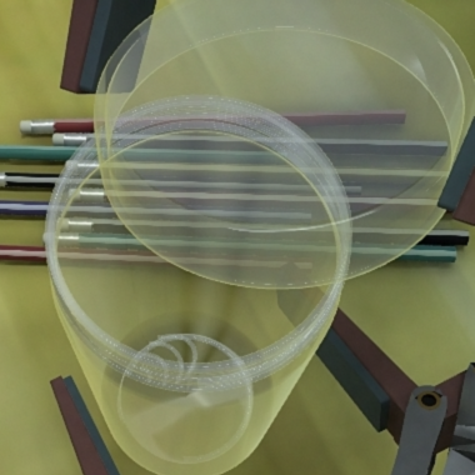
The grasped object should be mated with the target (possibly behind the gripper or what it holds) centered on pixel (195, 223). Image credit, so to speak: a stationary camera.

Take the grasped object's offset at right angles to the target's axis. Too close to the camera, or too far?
Too far.

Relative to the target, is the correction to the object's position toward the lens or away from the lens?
Toward the lens

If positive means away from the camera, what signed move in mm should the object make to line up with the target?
-14.8 mm

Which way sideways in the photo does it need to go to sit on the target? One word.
left

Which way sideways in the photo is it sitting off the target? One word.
right

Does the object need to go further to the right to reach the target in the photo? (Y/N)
N

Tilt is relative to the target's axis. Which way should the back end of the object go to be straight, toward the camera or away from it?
Toward the camera, by 12°.

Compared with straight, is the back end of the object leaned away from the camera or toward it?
Away from the camera

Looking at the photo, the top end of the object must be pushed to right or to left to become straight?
right

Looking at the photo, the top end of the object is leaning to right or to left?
left
